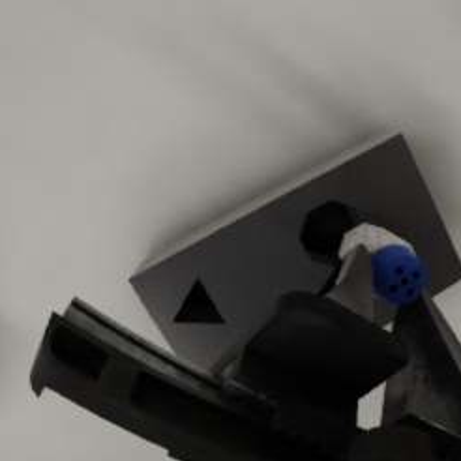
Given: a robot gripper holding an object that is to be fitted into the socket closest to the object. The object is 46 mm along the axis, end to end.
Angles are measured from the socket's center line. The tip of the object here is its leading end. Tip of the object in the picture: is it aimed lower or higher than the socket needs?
higher
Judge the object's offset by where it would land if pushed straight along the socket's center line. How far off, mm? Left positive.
-11.7 mm
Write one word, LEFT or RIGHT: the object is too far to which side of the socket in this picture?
RIGHT
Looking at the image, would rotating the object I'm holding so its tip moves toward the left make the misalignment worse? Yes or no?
Yes
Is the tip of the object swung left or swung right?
It's swung left.
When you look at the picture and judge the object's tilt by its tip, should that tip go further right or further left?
The tip should go further right.
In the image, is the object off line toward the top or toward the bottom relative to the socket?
Toward the bottom
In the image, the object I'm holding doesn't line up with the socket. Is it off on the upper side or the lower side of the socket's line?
lower
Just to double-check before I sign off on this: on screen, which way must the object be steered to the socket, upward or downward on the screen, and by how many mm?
Upward, 5.7 mm
